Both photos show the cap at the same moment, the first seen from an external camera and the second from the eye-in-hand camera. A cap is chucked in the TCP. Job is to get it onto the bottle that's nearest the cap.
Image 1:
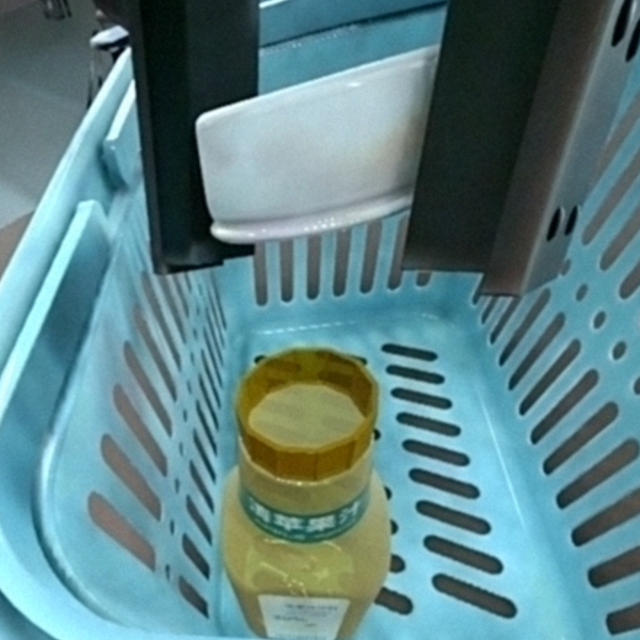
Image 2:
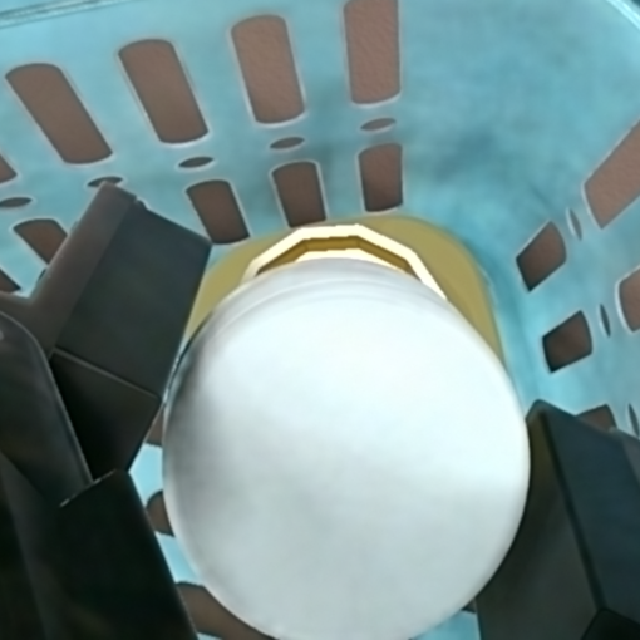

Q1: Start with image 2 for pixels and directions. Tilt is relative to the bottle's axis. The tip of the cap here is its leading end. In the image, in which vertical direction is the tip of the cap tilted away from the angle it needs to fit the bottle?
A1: Up
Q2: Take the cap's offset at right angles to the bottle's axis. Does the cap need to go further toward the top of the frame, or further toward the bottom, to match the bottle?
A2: Further toward the top
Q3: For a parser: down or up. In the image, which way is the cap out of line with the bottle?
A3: down
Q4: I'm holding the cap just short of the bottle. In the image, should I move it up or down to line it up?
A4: up
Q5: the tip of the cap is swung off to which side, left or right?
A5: left
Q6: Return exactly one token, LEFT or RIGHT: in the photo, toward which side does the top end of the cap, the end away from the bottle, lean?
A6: RIGHT
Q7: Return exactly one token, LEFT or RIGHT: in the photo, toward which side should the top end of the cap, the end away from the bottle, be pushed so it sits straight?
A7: LEFT
